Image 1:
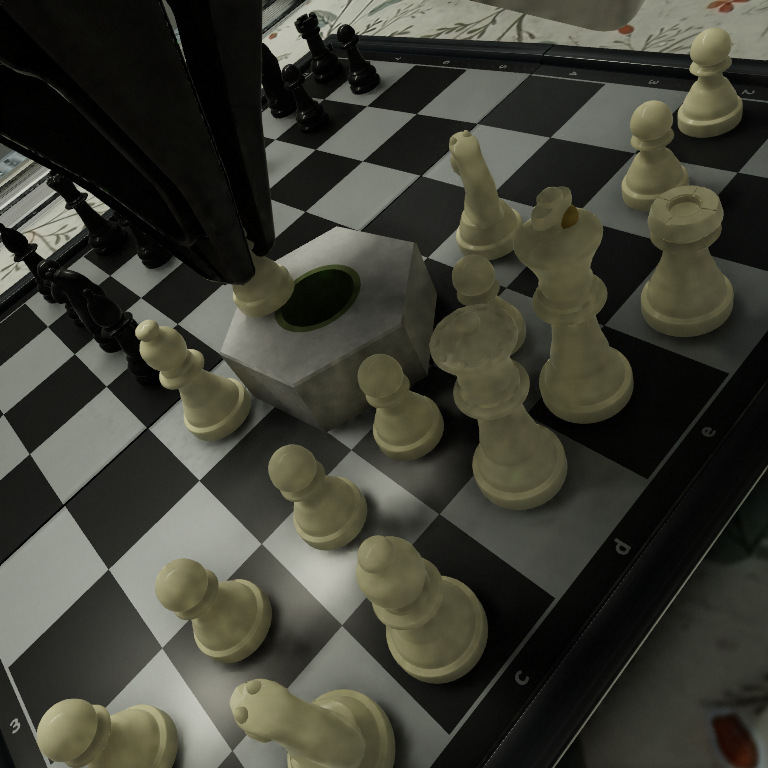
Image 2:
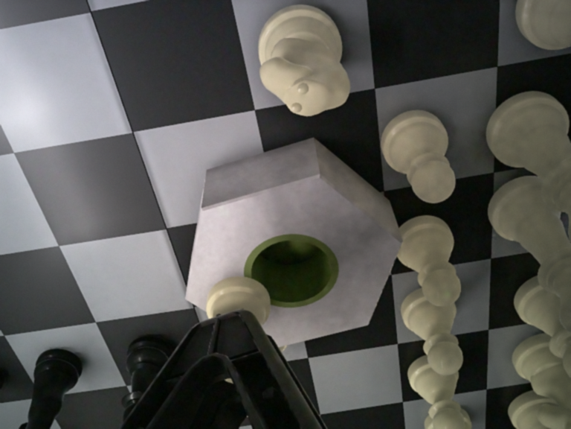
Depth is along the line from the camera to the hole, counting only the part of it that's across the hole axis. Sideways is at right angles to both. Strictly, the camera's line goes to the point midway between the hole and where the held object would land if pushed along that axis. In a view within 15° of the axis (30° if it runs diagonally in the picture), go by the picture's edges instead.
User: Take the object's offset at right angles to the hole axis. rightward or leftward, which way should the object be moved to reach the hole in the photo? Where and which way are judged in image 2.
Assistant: rightward
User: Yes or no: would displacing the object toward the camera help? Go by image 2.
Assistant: Yes
